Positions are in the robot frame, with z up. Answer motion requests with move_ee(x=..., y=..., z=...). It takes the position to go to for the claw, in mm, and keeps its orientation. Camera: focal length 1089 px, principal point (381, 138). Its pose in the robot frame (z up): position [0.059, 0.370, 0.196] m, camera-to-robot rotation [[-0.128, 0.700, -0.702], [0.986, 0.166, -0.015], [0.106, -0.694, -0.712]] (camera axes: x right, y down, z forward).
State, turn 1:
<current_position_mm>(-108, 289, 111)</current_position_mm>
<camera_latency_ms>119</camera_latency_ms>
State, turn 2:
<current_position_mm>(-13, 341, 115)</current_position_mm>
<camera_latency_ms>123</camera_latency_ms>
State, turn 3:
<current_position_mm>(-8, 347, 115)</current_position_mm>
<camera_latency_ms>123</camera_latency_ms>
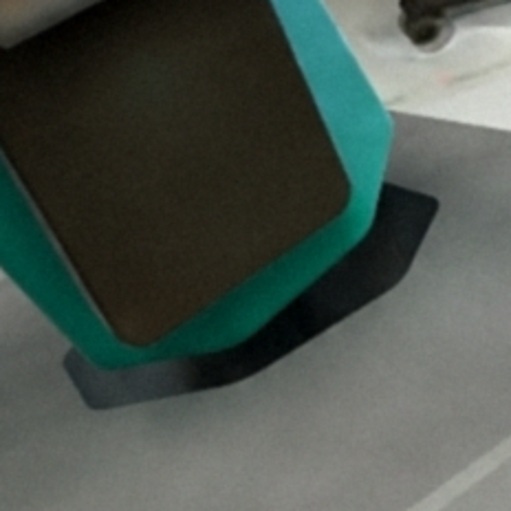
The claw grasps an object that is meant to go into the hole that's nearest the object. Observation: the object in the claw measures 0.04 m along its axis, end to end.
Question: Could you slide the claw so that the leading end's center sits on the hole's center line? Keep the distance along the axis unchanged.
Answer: move_ee(x=-7, y=347, z=115)

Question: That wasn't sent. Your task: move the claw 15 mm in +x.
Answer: move_ee(x=7, y=347, z=115)
